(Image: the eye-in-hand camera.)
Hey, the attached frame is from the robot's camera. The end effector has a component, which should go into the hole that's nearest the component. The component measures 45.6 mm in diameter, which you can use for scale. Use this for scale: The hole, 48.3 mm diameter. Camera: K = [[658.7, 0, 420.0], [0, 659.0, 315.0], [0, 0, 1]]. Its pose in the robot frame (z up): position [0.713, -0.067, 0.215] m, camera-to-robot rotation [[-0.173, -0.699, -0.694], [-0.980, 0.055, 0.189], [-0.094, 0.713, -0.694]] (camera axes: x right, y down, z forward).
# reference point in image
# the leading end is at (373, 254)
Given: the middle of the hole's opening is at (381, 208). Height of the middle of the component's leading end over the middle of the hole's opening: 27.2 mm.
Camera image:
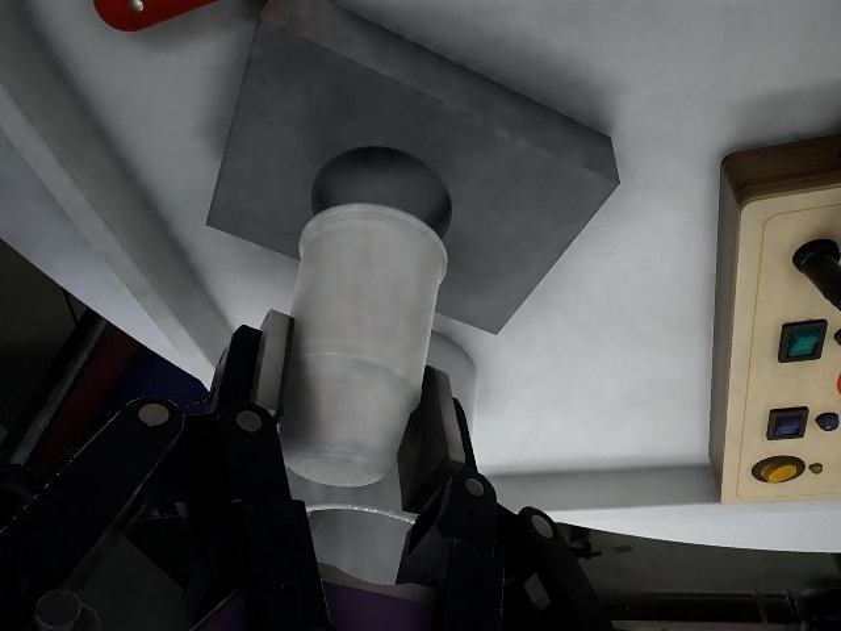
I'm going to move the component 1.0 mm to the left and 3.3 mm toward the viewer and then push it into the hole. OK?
Not yet. That move goes the wrong way. Tilt the component's back end 9 deg toward the viewer, pivoting on its leading end. Move the component 1.0 mm to the left and 3.3 mm away from the viewer. Then guide it straight in.
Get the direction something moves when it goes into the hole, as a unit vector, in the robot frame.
[0.00, 0.00, -1.00]
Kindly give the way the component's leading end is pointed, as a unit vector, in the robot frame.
[0.16, -0.04, -0.99]
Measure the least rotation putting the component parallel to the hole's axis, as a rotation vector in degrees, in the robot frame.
[2, 9, 0]
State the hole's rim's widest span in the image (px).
143
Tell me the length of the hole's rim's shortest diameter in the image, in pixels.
113
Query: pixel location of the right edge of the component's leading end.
(445, 269)
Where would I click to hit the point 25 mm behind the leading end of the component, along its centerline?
(361, 321)
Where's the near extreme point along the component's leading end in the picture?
(385, 204)
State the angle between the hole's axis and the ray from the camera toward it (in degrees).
38
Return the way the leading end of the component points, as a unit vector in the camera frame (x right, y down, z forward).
[0.10, -0.82, 0.56]
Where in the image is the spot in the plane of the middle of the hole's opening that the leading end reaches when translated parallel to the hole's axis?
(385, 201)
